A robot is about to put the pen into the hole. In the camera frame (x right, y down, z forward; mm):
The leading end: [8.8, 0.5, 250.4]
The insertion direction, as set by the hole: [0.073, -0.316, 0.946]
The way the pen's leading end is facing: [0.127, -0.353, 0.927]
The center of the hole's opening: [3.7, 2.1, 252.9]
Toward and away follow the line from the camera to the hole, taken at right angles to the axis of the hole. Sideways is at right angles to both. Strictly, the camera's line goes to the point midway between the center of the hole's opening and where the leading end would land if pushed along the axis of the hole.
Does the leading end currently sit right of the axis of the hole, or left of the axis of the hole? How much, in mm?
right, 4.9 mm
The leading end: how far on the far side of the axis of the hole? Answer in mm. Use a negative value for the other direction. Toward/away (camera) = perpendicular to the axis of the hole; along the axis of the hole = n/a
-3.0
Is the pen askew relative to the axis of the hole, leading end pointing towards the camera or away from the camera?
towards
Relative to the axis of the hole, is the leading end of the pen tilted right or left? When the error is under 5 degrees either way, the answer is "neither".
neither
